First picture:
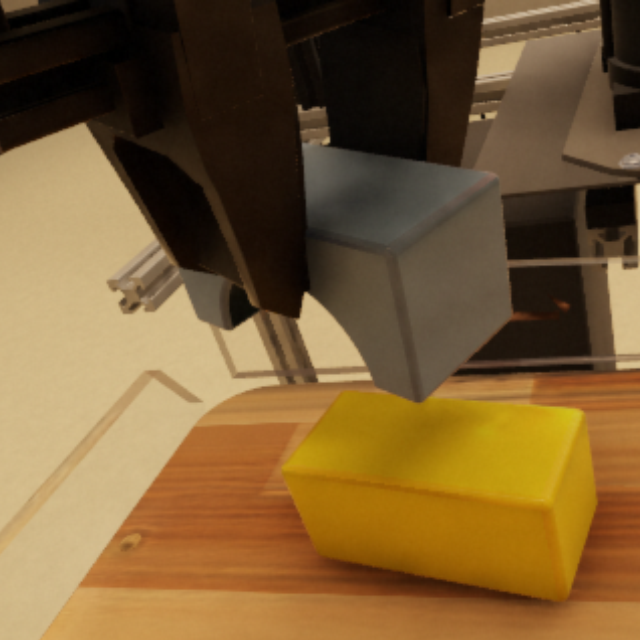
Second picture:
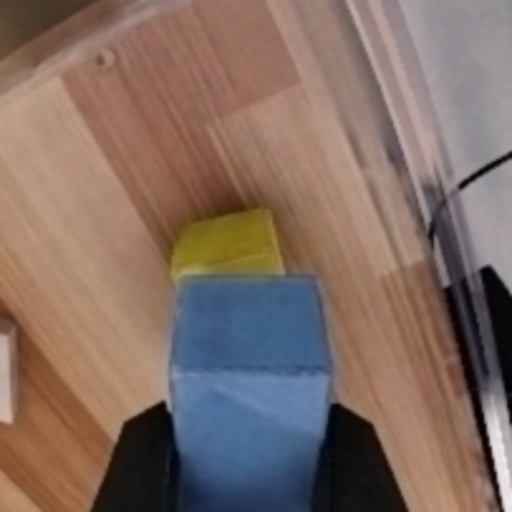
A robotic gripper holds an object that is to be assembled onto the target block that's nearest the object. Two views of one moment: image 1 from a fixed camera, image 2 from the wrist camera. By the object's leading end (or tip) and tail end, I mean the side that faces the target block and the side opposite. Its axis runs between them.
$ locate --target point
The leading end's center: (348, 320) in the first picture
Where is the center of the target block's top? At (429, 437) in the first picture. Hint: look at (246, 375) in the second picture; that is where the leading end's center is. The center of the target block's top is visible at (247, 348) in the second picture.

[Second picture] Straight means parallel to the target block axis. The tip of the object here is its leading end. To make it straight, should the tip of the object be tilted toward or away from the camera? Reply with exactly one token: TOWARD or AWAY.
AWAY

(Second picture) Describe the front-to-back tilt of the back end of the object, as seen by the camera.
Leaning away from the camera

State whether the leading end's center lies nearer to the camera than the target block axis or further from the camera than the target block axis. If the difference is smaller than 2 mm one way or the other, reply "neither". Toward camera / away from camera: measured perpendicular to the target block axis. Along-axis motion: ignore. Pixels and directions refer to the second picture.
Nearer

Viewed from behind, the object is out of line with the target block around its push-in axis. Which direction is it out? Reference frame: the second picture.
Clockwise

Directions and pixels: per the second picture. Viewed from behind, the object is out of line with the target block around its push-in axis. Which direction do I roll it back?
Counterclockwise

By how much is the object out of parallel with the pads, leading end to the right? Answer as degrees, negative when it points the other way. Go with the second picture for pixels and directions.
1

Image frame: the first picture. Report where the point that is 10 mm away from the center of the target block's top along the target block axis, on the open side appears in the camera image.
(418, 399)

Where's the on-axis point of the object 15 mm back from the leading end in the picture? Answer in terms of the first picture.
(331, 253)

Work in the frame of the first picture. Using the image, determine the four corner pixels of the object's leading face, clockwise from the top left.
(196, 321), (296, 257), (515, 318), (421, 408)

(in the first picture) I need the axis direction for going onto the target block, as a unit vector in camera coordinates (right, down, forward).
[0.20, 0.82, 0.54]

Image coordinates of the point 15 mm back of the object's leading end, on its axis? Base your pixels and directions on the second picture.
(247, 422)

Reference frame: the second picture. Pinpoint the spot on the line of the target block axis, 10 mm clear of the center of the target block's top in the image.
(247, 370)

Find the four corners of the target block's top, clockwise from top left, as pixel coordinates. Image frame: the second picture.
(167, 270), (274, 247), (313, 412), (225, 429)

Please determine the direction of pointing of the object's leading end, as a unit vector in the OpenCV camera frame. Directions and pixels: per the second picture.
[-0.01, -0.62, 0.78]

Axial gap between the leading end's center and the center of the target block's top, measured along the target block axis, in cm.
2.70 cm

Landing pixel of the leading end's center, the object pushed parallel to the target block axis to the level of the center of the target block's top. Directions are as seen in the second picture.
(244, 312)

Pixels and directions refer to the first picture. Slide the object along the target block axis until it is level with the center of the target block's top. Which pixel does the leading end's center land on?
(383, 425)

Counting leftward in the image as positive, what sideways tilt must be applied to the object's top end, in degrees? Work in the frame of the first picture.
3°
